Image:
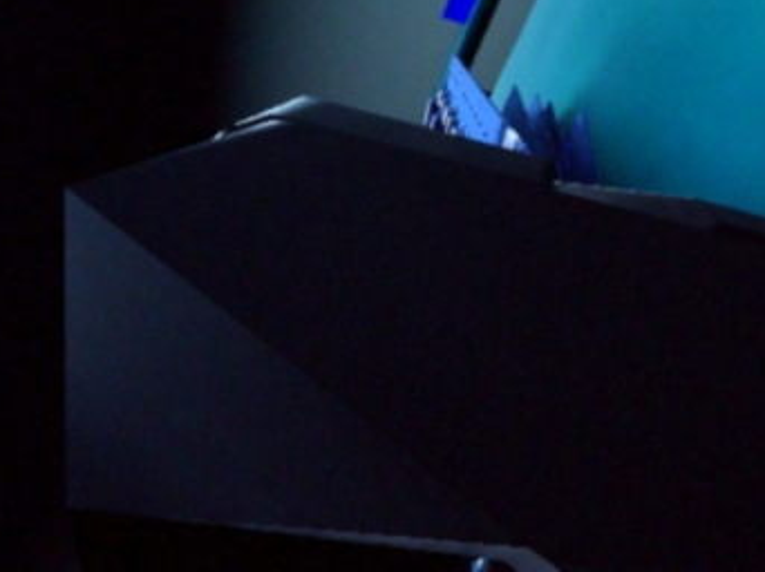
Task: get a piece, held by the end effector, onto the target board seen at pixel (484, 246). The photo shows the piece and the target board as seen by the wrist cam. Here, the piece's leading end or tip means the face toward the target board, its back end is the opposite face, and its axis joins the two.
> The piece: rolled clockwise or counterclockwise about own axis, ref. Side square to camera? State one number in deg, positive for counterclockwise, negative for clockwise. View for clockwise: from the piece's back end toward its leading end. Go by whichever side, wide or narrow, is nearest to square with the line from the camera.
-23
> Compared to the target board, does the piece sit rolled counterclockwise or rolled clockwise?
Counterclockwise
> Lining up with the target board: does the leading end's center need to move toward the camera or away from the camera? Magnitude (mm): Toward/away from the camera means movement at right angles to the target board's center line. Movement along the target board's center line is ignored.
Can't tell exactly from this view: somewhere between 7 mm toward and 11 mm away. A closer look or another angle would help.
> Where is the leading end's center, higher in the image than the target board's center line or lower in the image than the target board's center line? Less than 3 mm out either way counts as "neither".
Higher
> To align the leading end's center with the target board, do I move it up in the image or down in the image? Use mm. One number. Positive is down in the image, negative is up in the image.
11
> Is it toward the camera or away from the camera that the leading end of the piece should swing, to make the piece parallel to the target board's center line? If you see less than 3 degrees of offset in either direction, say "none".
none
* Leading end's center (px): (450, 207)
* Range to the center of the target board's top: 21.7 cm
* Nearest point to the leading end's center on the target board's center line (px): (440, 231)
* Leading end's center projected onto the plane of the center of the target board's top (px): (495, 222)
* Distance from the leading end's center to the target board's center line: 12 mm
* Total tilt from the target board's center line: 10 degrees
